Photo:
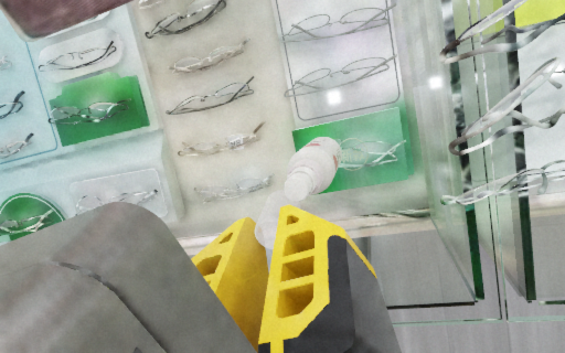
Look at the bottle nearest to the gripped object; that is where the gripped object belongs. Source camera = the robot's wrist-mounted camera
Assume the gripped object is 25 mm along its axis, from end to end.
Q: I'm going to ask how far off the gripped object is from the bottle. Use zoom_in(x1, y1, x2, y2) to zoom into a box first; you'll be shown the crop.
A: zoom_in(240, 150, 360, 270)
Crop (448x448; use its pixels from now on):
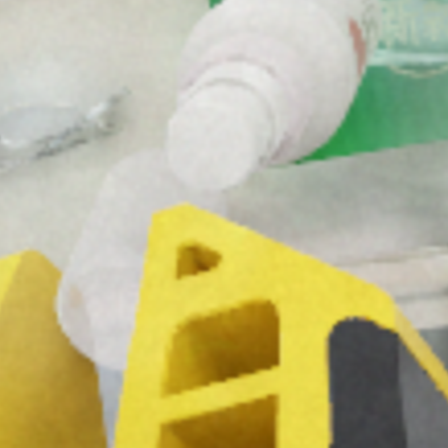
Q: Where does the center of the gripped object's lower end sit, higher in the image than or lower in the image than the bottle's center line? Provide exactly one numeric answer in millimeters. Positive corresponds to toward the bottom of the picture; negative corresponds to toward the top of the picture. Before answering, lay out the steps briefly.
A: Leading end at (163, 206), bottle at (208, 149)
Gap along the axis ≈ 8.0 mm
Pushed straight on, it lands at (177, 189)
Its miss has a component of 42.2 px toward the bottom of the picture
Scale that way ≈ 7.31 px/mm
Offset = 42.2 / 7.31 = 5.8 mm
=> 5.8
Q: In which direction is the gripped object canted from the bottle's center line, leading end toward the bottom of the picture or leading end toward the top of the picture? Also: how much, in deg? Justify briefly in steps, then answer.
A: Leading end at (163, 206)
20 mm back along its center line: (131, 294)
If it were straight, that would be at (122, 258)
The difference has a component of 36.7 px toward the bottom of the picture
At about 8.37 px/mm, that's 36.7 / 8.37 = 4.4 mm
Its tail end leans asin(4.4 / 20) = 13° that way, so its leading end points toward the top of the picture
=> up, 13°
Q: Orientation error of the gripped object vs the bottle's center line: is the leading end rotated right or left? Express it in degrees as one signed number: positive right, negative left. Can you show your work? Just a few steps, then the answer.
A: Leading end at (163, 206)
20 mm back along its center line: (131, 294)
If it were straight, that would be at (122, 258)
The difference has a component of 8.5 px right
At about 8.58 px/mm, that's 8.5 / 8.58 = 1.0 mm
Its tail end leans asin(1.0 / 20) = 3° that way, so its leading end points left
=> -3
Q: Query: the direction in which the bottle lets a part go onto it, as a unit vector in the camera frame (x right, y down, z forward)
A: [0.23, -0.21, 0.95]
